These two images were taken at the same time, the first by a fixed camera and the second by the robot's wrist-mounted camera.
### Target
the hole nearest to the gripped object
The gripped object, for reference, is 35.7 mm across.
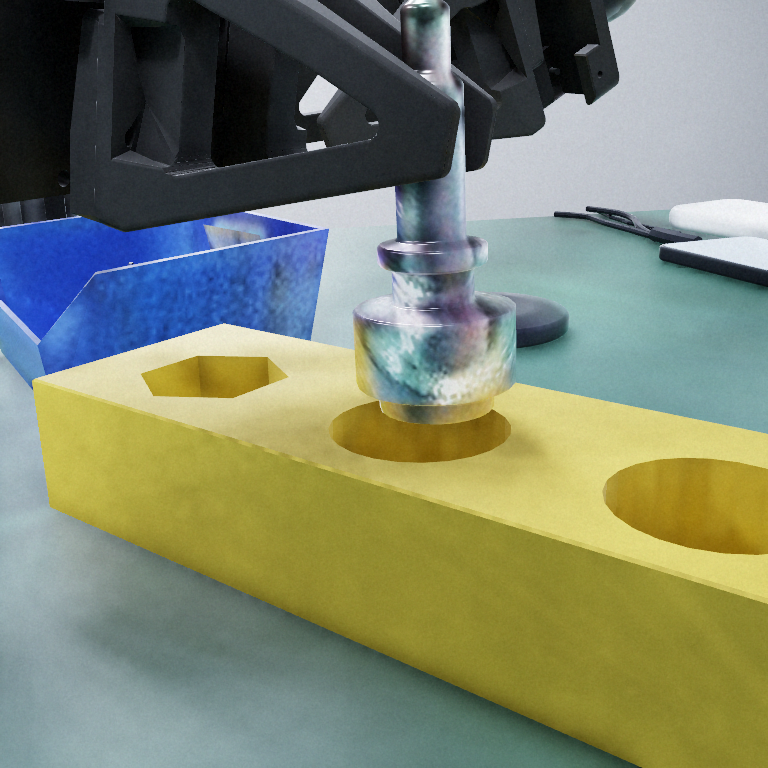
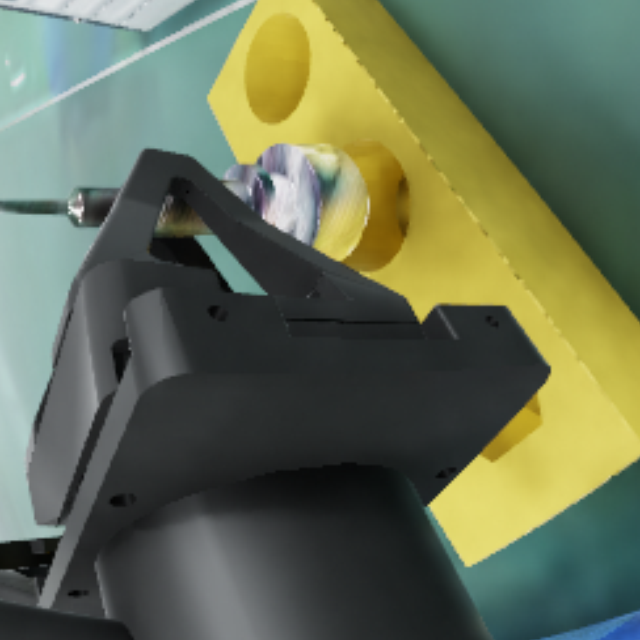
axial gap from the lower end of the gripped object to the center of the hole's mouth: 5.0 mm
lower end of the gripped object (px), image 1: (437, 406)
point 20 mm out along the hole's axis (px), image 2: (310, 206)
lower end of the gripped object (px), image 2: (340, 203)
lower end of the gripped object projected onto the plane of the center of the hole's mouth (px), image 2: (353, 203)
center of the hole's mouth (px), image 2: (361, 206)

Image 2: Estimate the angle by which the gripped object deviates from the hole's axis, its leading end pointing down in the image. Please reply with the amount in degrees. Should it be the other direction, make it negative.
-1
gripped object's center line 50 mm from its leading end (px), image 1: (430, 182)

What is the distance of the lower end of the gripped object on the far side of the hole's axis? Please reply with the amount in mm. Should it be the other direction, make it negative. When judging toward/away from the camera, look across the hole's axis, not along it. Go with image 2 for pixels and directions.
3.9

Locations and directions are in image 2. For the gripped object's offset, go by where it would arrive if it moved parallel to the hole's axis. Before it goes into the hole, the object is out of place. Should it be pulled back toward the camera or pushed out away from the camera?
Pulled back
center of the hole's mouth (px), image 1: (419, 426)

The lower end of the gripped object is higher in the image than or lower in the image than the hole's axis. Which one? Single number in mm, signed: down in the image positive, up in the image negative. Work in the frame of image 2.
-0.8
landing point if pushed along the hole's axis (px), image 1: (437, 426)

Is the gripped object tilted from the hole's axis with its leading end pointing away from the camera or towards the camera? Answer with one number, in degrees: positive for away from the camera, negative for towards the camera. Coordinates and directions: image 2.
1
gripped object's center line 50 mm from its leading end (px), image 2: (199, 207)
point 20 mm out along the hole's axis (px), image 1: (419, 342)
